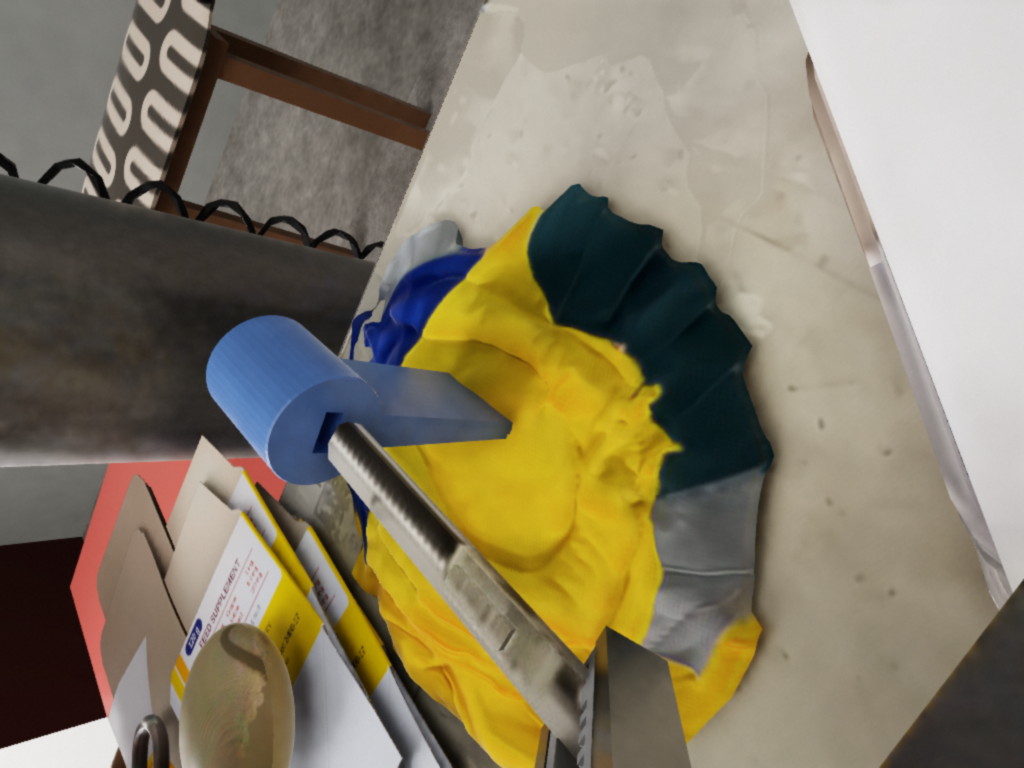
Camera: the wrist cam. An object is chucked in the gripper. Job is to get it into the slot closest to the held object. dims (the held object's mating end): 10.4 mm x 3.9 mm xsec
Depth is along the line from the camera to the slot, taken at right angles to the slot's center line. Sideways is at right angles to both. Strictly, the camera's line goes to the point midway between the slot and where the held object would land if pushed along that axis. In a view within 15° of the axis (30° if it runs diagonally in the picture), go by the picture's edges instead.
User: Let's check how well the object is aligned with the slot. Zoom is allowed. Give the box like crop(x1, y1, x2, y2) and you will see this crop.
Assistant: crop(300, 390, 440, 530)
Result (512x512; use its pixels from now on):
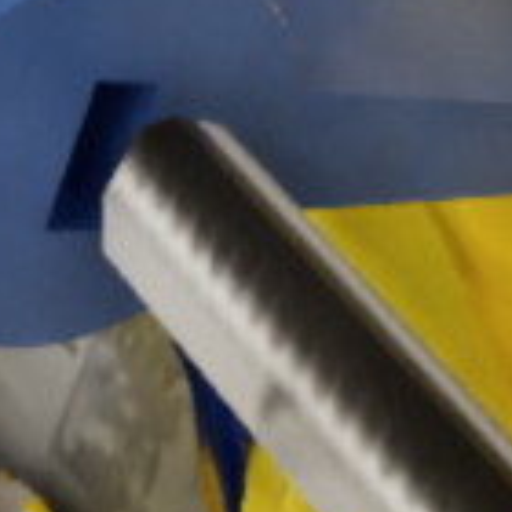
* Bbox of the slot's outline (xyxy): [43, 81, 159, 231]

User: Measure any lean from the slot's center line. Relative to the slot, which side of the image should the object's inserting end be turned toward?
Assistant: Left

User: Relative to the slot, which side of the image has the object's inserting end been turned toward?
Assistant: Right
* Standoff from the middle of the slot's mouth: 0.8 mm

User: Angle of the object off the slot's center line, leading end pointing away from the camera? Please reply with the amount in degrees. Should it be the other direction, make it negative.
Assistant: 2

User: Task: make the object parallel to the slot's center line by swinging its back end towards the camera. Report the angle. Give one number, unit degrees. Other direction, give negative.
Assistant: -2

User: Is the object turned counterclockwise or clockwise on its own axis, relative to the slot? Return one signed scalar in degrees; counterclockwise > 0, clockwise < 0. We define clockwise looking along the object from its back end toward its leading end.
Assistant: -8

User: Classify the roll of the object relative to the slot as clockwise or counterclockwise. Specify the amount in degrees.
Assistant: Clockwise, 8°

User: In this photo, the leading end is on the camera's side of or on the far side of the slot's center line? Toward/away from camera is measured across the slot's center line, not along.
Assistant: Far side

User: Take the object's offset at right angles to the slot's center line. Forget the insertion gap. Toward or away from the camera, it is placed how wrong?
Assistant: Too far away from the camera
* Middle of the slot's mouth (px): [101, 157]
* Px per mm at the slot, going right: 15.9
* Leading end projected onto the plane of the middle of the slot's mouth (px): [138, 160]
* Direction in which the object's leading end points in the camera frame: [-0.62, -0.48, 0.62]

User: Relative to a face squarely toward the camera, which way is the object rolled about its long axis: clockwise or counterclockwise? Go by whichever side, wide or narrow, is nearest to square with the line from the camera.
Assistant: Counterclockwise
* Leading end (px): [145, 167]
